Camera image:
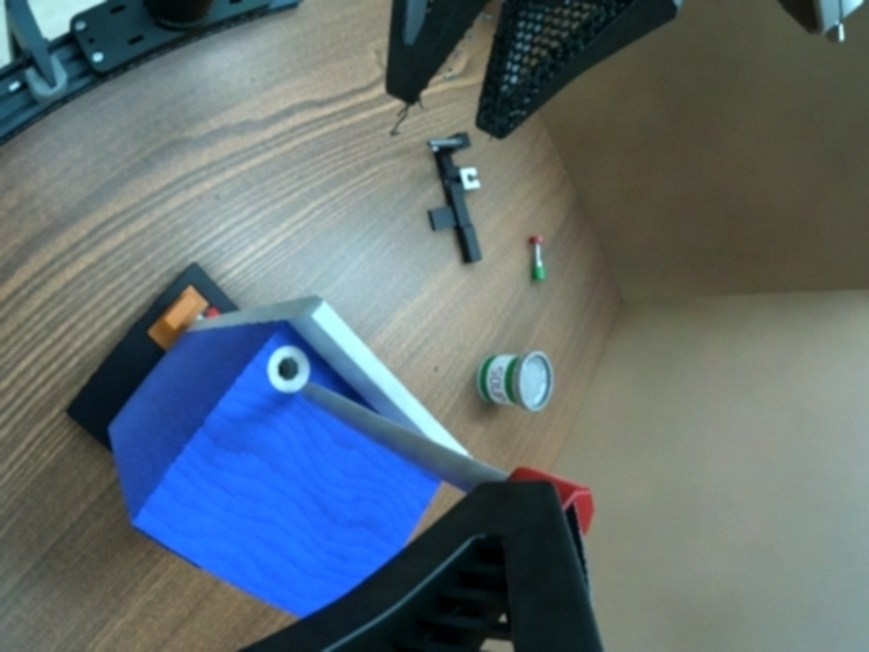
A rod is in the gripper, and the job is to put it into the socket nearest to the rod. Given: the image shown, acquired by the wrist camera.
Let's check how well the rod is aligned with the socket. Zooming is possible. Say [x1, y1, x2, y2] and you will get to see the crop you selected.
[220, 320, 360, 460]
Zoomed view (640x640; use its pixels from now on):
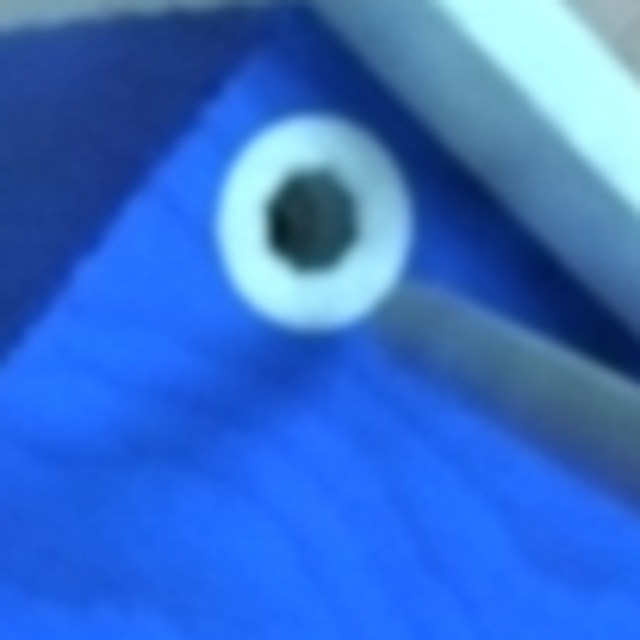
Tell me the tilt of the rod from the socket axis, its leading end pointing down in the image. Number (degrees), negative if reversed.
-8
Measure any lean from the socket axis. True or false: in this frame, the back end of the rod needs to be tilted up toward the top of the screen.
True
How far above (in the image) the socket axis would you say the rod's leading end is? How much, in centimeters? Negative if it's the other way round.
-0.66
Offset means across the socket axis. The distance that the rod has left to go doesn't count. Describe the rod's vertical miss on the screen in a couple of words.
Too far down
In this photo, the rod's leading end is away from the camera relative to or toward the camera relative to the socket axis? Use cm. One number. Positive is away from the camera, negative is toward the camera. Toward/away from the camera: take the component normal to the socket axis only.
0.54
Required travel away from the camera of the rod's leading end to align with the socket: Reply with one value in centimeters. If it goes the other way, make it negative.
-0.54
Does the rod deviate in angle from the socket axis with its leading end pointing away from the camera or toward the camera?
away
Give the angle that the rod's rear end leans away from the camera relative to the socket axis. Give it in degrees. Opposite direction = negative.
-4
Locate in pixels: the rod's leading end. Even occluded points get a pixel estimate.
(387, 311)
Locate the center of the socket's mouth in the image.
(316, 222)
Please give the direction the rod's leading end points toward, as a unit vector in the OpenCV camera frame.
[-0.62, -0.09, 0.78]
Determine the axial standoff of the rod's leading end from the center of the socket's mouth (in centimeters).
0.49
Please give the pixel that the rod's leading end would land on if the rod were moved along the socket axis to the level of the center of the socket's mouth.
(362, 306)
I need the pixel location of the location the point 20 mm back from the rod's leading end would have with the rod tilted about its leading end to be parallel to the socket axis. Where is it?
(504, 332)
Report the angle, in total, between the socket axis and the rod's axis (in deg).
9
